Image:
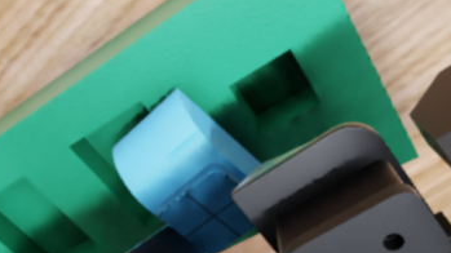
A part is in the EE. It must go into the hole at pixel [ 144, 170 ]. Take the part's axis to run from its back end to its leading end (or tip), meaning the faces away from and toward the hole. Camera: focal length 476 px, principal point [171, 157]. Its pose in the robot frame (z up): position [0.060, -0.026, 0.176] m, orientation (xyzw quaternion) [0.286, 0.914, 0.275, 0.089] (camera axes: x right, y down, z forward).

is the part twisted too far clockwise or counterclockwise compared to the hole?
counterclockwise
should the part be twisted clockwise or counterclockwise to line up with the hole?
clockwise
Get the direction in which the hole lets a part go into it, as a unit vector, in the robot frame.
[0.00, 0.00, -1.00]
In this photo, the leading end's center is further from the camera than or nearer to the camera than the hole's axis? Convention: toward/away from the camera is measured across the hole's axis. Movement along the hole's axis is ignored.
Nearer
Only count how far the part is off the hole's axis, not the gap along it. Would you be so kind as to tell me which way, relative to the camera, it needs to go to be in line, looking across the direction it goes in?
Away from the camera
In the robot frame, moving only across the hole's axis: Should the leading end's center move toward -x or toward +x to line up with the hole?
+x
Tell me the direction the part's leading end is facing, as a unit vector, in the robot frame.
[0.01, -0.01, -1.00]
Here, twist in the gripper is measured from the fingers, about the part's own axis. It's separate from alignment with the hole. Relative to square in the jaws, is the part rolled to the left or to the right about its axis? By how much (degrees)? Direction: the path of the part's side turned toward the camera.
Left, 6 deg
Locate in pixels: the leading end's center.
[193, 160]
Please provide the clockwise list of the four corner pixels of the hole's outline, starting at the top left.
[68, 146], [140, 100], [215, 192], [147, 228]
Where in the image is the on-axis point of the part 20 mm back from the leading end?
[196, 195]
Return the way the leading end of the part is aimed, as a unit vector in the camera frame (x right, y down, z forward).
[-0.01, -0.55, 0.83]
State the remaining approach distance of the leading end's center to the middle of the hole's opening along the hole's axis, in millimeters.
11 mm
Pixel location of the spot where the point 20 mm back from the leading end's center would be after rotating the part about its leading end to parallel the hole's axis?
[195, 195]
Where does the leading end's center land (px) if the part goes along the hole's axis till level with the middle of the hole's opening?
[192, 143]
